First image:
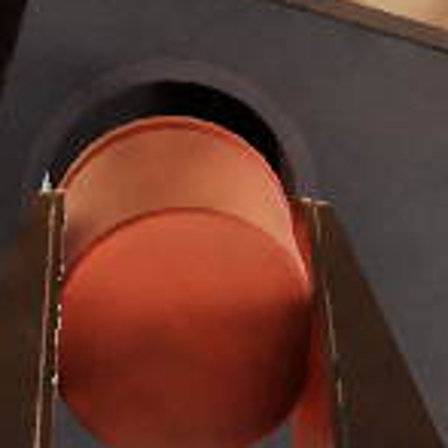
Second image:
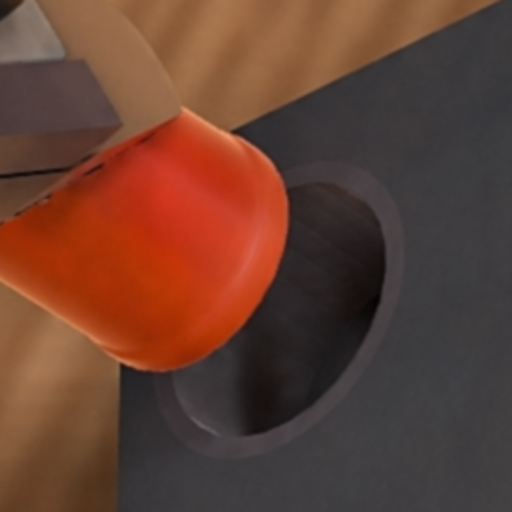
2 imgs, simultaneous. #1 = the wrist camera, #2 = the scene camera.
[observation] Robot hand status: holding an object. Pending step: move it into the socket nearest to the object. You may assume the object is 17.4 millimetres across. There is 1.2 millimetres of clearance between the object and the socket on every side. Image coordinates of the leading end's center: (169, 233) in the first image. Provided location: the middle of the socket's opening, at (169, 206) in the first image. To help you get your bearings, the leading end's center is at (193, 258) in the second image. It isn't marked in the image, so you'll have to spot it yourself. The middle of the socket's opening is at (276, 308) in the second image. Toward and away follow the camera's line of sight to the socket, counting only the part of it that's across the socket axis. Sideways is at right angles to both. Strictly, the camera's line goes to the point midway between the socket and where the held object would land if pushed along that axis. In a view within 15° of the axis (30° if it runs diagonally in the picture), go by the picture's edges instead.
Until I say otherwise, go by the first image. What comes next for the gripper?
It's lined up and straight, so slide it straight in.
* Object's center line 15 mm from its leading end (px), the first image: (178, 296)
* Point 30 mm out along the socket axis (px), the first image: (186, 321)
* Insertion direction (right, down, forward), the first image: [-0.03, -0.22, 0.98]
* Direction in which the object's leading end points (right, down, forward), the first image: [-0.03, -0.24, 0.97]
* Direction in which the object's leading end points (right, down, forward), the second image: [0.63, 0.37, 0.68]
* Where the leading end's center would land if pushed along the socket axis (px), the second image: (273, 310)
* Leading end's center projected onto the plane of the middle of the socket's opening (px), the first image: (166, 205)
